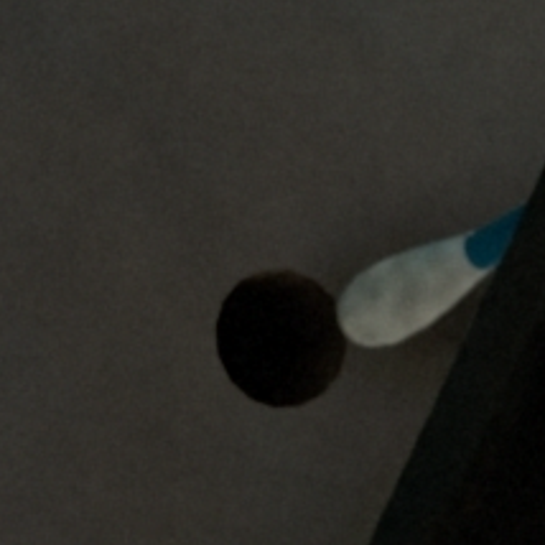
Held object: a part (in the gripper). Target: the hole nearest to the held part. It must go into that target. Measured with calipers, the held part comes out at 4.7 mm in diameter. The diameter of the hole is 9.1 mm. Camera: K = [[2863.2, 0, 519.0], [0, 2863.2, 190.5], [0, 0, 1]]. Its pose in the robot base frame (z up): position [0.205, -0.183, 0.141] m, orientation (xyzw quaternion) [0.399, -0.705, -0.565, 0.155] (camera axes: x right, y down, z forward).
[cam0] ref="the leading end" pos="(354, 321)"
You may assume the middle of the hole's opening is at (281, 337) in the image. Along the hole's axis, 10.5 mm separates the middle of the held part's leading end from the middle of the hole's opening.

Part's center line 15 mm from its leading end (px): (485, 248)
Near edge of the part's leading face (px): (328, 329)
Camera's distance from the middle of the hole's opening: 18.7 cm
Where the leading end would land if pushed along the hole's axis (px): (287, 344)
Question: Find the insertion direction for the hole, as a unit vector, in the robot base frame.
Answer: [-0.36, 0.93, 0.00]
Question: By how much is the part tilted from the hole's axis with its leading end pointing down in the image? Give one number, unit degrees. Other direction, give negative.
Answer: 6
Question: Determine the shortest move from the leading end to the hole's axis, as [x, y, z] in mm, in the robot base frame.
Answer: [0.5, 0.2, -0.2]
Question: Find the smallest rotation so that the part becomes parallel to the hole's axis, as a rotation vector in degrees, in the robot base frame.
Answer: [-10, -4, 4]
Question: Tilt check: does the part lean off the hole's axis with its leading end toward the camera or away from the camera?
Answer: Toward
